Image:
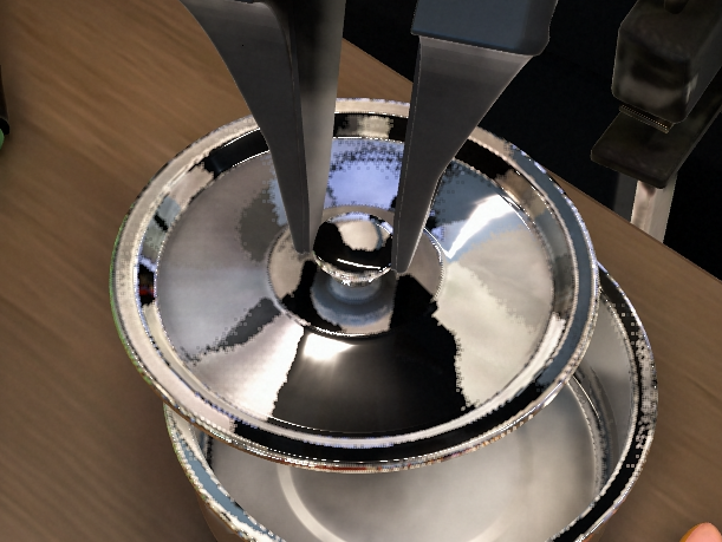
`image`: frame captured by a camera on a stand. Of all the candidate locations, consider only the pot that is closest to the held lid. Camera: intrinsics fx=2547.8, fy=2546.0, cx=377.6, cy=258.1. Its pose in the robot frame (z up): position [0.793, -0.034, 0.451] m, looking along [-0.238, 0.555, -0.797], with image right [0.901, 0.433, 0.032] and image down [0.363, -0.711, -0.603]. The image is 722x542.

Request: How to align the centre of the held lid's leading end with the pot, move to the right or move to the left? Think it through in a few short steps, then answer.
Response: Lower end at (354, 282), pot at (410, 376)
Gap along the axis ≈ 7.4 mm
Pushed straight on, it lands at (353, 303)
Its miss has a component of 61.1 px to the left
Scale that way ≈ 4.96 px/mm
Offset = 61.1 / 4.96 = 12.3 mm
Final answer: right
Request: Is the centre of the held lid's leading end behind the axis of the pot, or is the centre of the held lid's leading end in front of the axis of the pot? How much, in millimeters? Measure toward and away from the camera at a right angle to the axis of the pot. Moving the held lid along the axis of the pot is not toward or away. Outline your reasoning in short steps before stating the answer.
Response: Lower end at (354, 282), pot at (410, 376)
Gap along the axis ≈ 7.4 mm
Pushed straight on, it lands at (353, 303)
Its miss has a component of 69.7 px away from the viewer
Scale that way ≈ 4.04 px/mm
Offset = 69.7 / 4.04 = 17.3 mm
Final answer: behind, 17.3 mm
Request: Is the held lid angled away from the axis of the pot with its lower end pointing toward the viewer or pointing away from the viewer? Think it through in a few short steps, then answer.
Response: Lower end at (354, 282)
10 mm back along its center line: (355, 249)
If it were straight, that would be at (356, 252)
The difference has a component of 2.8 px away from the viewer
At about 4.01 px/mm, that's 2.8 / 4.01 = 0.7 mm
Its back end leans asin(0.7 / 10) = 4° that way, so its lower end points toward the viewer
Final answer: toward
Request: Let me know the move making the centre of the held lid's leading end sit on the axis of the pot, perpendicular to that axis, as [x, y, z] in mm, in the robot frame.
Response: [18.1, -11.1, 0.0]
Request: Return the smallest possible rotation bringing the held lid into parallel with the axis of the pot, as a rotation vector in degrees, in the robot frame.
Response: [3, 2, 0]
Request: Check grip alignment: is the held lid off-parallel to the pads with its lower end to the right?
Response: yes
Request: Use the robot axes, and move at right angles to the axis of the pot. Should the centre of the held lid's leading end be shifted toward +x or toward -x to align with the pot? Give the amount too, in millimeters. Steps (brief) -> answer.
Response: Move to the right ≈ 12.3 mm, along [0.92, 0.39, 0.00]
Move away from the viewer ≈ -17.2 mm, along [-0.39, 0.92, 0.00]
x: 12.3 × 0.92 + -17.2 × -0.39 = 18.0 mm
Final answer: +x, 18.0 mm
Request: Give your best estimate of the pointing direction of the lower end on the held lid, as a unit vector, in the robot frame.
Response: [0.04, -0.06, -1.00]
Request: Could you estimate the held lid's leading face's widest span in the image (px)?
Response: 419 px
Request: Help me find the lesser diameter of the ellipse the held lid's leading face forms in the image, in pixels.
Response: 317 px
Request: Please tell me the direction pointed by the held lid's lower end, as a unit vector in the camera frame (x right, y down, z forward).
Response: [-0.03, 0.66, 0.75]
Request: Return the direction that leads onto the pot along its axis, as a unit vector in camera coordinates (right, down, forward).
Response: [-0.03, 0.60, 0.80]
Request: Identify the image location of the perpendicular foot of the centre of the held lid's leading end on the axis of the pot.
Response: (412, 355)
